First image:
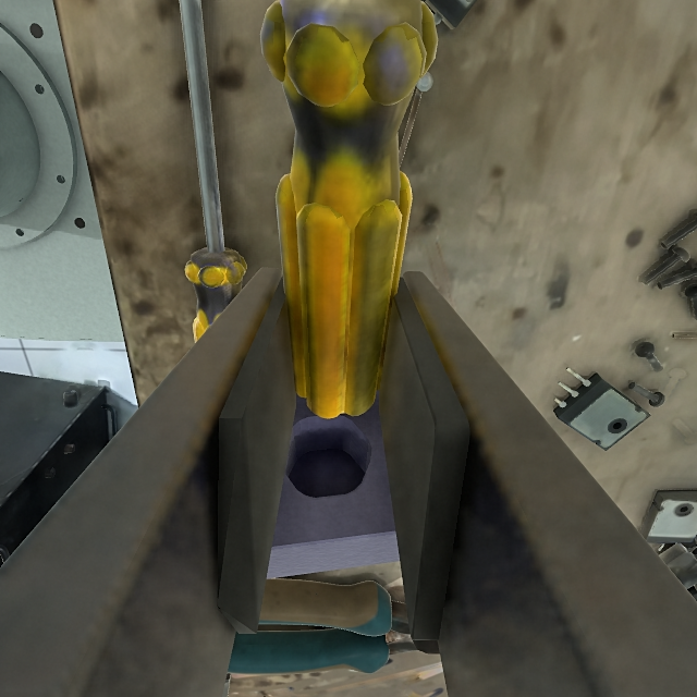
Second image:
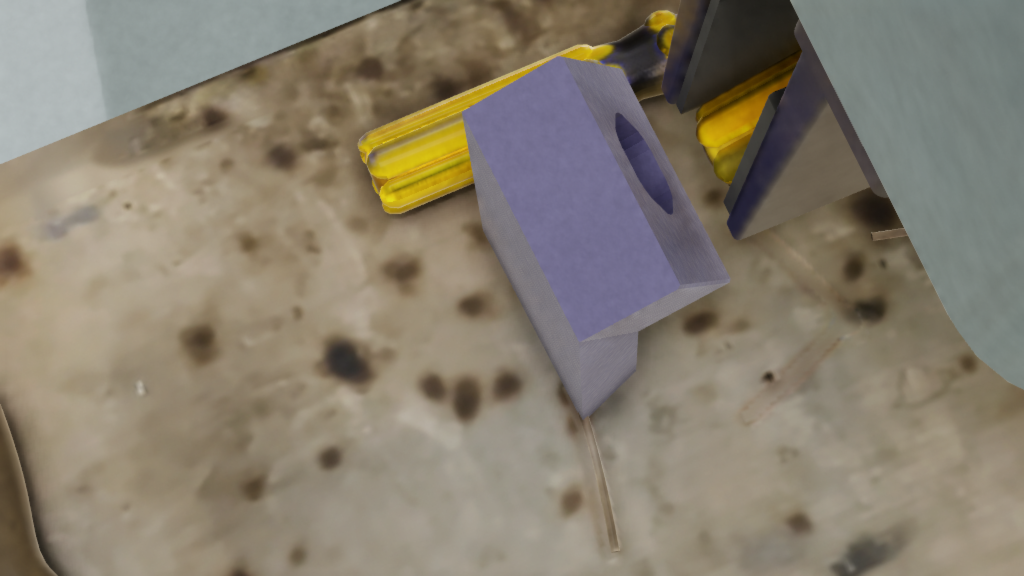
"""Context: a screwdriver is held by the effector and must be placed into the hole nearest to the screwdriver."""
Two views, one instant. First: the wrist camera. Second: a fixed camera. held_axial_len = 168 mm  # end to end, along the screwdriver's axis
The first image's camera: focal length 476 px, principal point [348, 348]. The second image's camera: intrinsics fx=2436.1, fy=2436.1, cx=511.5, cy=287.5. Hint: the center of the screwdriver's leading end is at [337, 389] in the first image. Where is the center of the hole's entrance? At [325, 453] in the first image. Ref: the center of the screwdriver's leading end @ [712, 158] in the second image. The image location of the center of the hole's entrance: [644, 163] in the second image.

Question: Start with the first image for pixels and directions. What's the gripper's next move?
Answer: Shift the screwdriver 2 mm left and 10 mm closer to the camera. Then slide it straight in.
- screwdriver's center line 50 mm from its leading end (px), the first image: [345, 172]
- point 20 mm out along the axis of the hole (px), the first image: [324, 401]
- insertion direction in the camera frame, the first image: [-0.03, 0.64, 0.77]
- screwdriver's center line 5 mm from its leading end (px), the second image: [737, 145]
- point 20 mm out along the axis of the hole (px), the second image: [746, 106]
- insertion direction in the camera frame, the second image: [-0.84, 0.46, 0.29]
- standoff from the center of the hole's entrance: 9 mm
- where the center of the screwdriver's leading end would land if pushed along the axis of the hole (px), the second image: [668, 183]
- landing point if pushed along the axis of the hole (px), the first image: [337, 411]
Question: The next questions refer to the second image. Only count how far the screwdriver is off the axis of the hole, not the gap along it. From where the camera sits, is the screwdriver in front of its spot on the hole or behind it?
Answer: behind
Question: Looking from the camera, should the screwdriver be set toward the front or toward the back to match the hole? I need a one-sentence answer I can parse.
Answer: It should be set toward the front.
